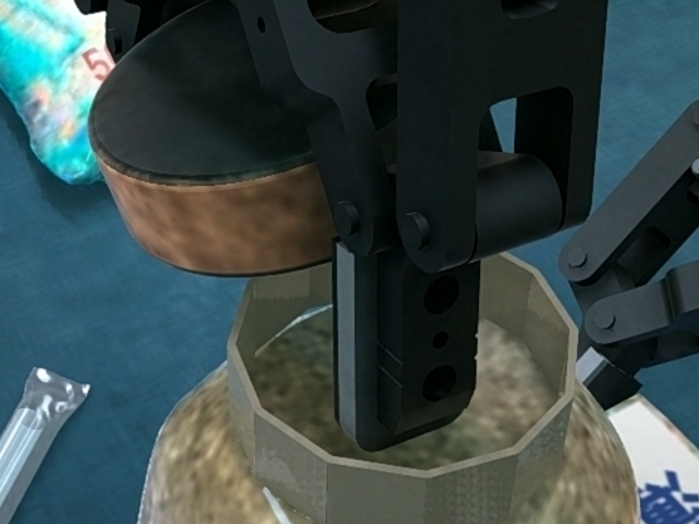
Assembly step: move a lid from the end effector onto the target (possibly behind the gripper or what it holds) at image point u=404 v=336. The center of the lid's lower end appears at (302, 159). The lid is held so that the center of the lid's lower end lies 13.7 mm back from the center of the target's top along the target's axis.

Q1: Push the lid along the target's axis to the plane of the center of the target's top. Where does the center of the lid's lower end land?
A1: (301, 217)
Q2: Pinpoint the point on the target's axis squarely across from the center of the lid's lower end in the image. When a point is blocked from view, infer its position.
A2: (409, 277)
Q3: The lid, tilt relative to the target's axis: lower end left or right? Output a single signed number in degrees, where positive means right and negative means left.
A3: 17
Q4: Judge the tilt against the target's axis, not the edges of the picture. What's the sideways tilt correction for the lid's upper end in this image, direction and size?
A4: Right, 17°
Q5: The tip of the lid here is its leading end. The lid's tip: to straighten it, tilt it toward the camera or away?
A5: Away, by 5°.
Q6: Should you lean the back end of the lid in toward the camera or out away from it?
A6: toward
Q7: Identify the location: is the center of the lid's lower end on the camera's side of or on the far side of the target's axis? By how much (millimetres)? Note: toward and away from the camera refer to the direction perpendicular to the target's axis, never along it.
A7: Far side, 29 mm
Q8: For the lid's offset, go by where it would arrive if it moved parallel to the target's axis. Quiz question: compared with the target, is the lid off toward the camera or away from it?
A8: Away from it
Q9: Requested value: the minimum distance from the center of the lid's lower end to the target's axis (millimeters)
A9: 34 mm
